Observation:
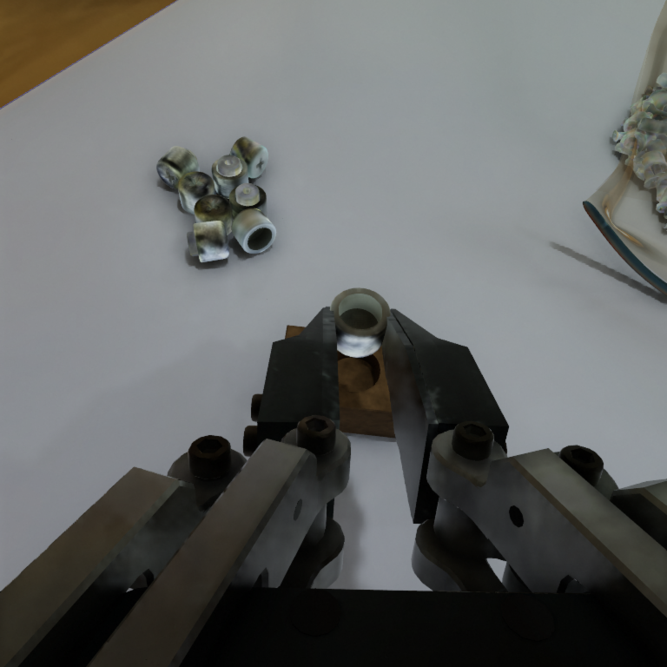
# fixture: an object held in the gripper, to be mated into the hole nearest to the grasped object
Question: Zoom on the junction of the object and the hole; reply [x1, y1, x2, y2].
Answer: [270, 260, 470, 460]
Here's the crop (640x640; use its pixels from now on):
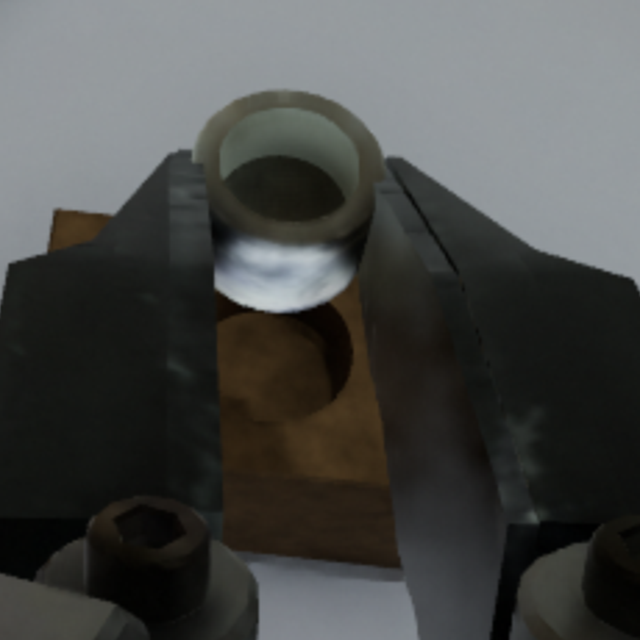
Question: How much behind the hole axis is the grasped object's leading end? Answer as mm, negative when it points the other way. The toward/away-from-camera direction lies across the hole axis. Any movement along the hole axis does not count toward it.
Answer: -5.3
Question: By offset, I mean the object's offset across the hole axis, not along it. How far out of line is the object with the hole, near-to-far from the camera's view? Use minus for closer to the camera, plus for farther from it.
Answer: -5.3 mm
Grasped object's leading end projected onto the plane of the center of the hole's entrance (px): [246, 391]
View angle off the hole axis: 29°
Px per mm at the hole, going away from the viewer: 9.0
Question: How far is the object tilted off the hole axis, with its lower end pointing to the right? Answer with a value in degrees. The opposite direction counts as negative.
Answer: 1
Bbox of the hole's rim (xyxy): [189, 277, 352, 422]
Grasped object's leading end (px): [275, 245]
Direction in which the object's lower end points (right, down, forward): [-0.06, 0.54, 0.84]
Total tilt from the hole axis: 1°
